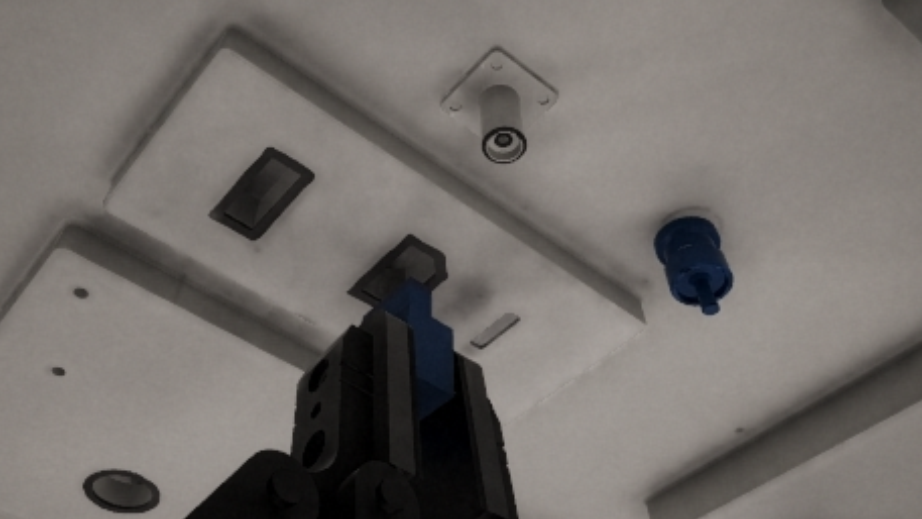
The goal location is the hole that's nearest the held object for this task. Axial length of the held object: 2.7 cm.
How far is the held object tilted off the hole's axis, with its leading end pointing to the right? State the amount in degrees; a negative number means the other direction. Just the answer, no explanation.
0.2

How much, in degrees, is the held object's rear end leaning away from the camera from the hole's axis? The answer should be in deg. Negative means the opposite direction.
1.7

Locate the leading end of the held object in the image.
(399, 305)

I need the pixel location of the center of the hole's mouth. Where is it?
(402, 279)

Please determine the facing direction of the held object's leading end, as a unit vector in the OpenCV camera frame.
[0.02, -0.62, 0.79]

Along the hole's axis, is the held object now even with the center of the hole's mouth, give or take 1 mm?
No

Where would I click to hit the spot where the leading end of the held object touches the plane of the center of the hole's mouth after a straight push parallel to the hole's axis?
(401, 278)
